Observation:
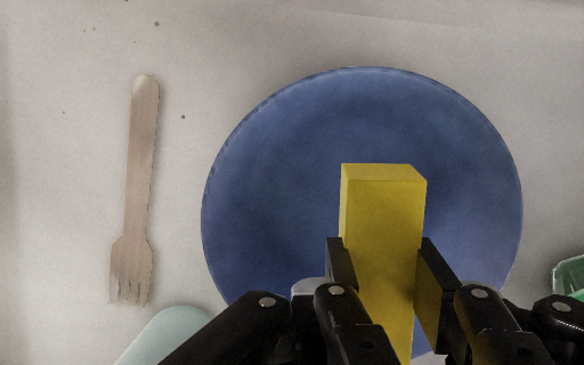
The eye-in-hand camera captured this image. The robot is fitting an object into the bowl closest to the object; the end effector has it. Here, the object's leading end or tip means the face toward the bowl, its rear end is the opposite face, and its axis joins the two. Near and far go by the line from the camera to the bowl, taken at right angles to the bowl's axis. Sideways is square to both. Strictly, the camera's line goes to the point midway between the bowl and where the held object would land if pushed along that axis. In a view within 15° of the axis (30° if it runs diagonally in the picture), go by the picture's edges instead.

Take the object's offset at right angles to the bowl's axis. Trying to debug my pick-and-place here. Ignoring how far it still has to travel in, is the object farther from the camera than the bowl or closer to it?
Closer
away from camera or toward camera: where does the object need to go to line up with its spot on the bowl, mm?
away from camera, 12 mm
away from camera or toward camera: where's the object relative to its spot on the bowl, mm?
toward camera, 12 mm
